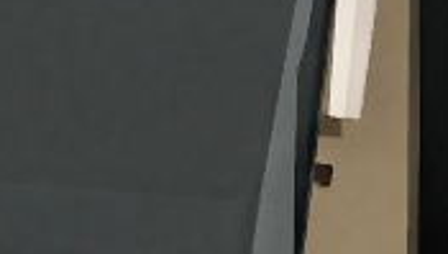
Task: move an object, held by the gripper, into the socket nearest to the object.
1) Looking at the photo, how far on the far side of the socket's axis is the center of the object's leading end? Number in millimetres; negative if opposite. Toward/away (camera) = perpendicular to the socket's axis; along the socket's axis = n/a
8

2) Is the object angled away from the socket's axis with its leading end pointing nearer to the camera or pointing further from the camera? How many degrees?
nearer, 3°

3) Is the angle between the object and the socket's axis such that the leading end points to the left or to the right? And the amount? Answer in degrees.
right, 1°
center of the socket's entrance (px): (314, 173)
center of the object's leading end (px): (345, 109)
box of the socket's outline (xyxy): [294, 159, 333, 188]
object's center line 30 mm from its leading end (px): (353, 35)
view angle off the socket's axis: 15°
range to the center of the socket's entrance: 22.7 cm
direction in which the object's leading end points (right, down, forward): [0.05, 0.41, 0.91]
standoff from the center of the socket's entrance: 14 mm
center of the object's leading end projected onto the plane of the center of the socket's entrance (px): (342, 134)
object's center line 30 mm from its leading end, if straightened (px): (354, 45)
